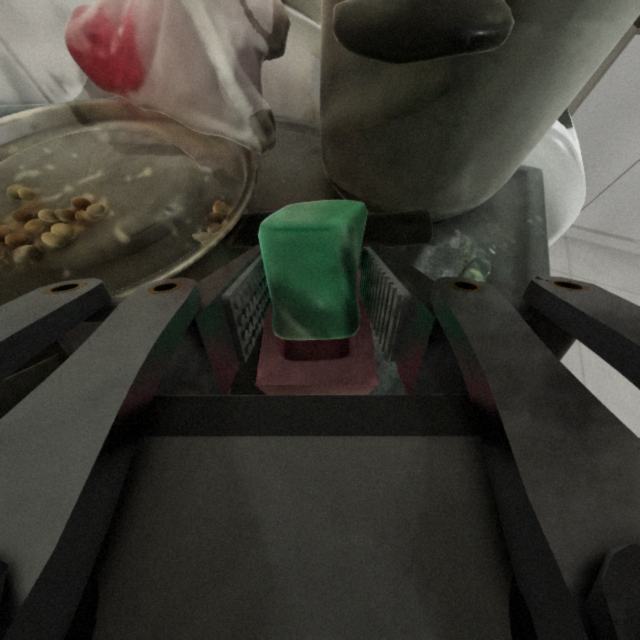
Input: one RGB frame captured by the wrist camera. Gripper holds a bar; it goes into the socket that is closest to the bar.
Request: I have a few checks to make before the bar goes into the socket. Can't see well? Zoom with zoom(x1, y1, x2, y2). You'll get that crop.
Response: zoom(220, 180, 470, 430)
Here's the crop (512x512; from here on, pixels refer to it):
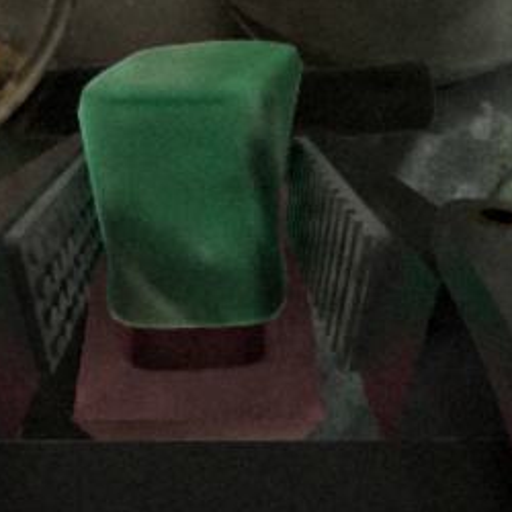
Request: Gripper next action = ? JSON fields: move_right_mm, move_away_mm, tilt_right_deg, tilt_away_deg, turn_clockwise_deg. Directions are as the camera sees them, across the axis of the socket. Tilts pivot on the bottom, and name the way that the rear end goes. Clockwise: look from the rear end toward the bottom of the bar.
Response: {"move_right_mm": -0.4, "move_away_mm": 4.2, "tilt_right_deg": -1, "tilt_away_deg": -23, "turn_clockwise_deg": 0}
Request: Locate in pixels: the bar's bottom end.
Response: (200,261)
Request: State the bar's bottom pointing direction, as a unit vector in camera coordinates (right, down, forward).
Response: [0.00, 0.79, 0.62]
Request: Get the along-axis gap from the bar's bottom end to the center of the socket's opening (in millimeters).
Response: 19 mm
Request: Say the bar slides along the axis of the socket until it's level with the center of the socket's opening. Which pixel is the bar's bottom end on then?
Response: (200,296)
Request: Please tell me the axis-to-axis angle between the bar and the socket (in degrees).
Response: 23°
